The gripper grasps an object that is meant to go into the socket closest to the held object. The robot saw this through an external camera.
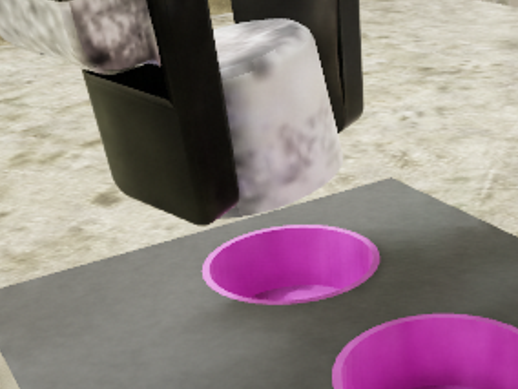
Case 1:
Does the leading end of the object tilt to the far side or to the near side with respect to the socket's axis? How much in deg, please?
Far side, 3°
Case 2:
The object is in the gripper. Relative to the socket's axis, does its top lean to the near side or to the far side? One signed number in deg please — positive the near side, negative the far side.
3
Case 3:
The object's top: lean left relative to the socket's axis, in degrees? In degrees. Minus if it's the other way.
10
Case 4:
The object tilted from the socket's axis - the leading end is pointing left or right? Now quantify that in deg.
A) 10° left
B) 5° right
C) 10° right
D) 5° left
C
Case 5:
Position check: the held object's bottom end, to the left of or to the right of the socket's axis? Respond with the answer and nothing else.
Left
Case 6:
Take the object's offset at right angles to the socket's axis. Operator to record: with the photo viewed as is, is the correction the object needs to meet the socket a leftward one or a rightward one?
Rightward
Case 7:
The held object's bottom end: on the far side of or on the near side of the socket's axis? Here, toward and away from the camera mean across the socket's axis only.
Near side
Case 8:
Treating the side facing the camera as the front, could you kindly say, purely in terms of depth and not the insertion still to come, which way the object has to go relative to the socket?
Toward the back
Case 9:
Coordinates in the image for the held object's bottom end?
[260, 176]
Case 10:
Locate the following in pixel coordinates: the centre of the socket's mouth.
[291, 260]
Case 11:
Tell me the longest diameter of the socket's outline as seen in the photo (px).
163 px
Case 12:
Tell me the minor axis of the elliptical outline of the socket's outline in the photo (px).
72 px
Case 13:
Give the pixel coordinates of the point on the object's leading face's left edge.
[178, 198]
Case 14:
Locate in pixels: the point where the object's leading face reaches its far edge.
[257, 146]
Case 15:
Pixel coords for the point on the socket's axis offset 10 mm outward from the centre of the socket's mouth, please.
[286, 211]
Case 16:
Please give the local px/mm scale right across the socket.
5.3
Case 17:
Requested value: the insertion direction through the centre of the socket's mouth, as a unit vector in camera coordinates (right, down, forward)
[0.05, 0.87, 0.50]
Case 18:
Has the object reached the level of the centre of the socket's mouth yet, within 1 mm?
No
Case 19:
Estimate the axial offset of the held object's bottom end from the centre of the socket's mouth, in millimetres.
20.0 mm
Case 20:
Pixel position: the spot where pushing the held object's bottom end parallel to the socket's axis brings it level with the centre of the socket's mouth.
[272, 281]
